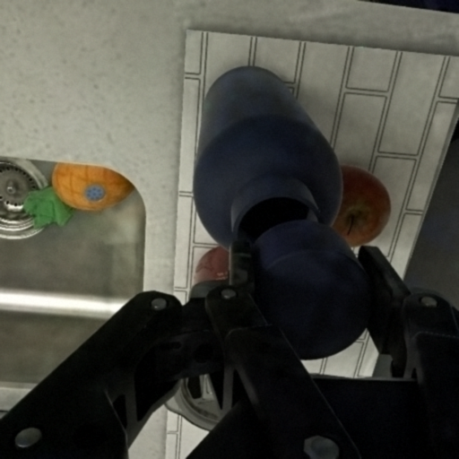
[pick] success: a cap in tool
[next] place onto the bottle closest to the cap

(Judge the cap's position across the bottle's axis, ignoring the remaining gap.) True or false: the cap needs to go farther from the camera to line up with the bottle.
False
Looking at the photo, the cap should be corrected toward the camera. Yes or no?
Yes
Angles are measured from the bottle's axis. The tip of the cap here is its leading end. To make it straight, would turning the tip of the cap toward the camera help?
Yes
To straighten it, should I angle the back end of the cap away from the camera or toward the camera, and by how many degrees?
Away from the camera, 5.7 degrees
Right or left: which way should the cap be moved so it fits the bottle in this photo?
left
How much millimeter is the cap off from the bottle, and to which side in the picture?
4 mm to the right
